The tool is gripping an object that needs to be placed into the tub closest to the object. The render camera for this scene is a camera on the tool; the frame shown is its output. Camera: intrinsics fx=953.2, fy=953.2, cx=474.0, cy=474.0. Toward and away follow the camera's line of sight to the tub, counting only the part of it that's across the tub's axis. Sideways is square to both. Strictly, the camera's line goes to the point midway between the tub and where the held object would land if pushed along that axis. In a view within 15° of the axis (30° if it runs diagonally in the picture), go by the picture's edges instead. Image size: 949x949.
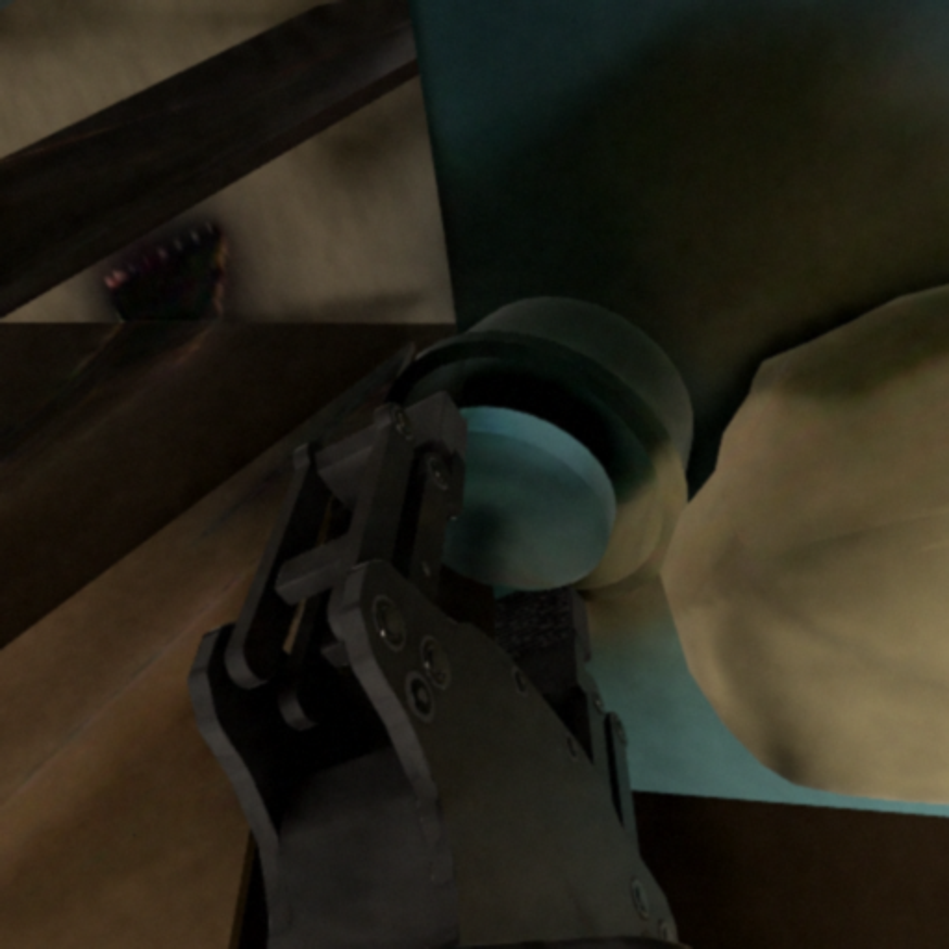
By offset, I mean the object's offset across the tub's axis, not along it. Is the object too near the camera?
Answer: Yes

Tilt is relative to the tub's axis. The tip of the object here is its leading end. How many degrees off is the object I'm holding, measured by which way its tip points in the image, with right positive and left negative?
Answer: -8°
